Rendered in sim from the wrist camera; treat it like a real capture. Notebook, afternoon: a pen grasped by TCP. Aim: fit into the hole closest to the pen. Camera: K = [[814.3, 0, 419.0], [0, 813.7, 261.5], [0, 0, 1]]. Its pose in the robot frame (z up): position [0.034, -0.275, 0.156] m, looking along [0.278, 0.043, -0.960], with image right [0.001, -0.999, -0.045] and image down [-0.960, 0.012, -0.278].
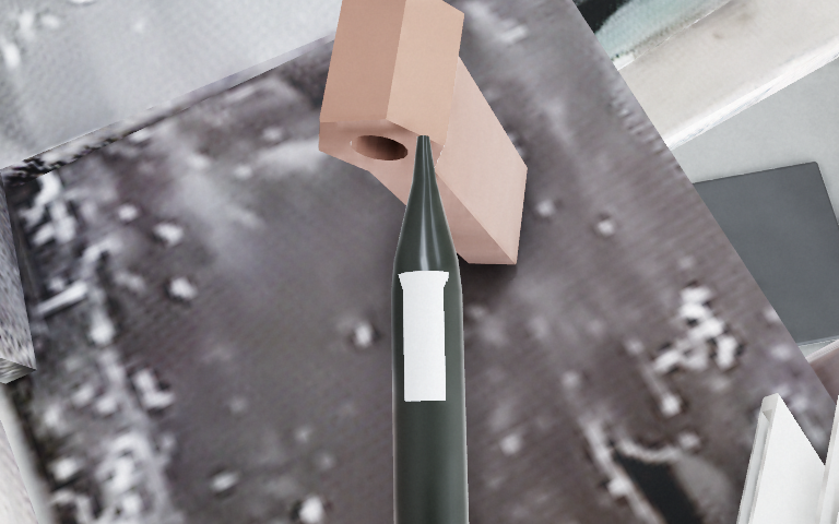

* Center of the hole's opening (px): (379, 148)
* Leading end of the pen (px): (423, 137)
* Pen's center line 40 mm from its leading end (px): (429, 461)
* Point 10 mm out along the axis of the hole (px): (367, 216)
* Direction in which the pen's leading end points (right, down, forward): [-0.02, -0.98, 0.18]
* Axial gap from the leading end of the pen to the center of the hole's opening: 0.0014 m
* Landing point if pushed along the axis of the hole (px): (424, 127)
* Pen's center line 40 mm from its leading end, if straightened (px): (374, 458)
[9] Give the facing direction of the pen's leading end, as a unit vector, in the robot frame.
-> [0.99, 0.01, 0.10]
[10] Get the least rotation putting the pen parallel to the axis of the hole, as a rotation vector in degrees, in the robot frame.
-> [1, 6, -9]
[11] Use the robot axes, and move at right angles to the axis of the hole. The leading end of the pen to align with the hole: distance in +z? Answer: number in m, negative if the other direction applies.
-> -0.0083
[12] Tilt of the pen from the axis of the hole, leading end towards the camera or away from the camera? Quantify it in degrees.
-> Towards, 4.6 degrees
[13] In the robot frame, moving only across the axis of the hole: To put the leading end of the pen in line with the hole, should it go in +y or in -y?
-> +y
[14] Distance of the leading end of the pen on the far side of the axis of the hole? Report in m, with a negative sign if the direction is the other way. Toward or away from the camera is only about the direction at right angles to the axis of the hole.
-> -0.0091
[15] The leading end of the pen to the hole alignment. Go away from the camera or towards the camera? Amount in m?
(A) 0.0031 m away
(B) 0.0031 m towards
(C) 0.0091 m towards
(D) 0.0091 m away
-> D
